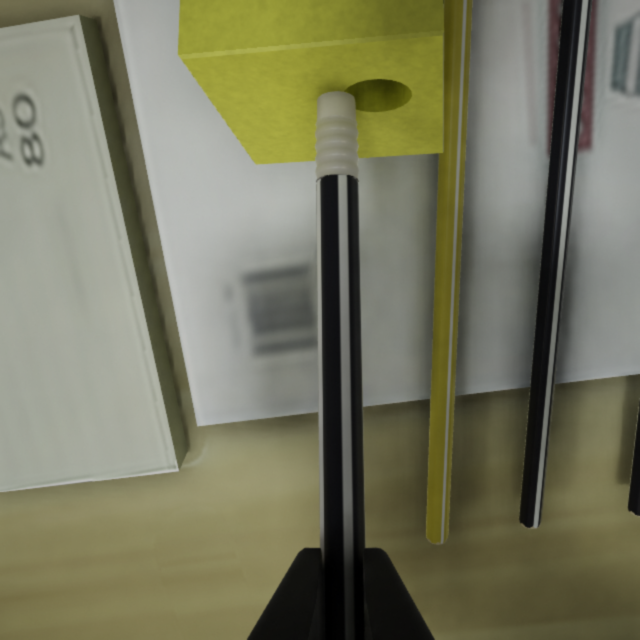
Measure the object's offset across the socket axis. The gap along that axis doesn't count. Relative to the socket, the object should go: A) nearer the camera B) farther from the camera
B
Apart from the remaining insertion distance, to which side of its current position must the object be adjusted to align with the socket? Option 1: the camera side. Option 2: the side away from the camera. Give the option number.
2
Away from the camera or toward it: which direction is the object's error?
Toward the camera.
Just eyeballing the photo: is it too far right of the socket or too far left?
It's too far left.
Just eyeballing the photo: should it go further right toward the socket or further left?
It should go further right.
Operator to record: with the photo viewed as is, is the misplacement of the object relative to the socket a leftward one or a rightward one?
Leftward
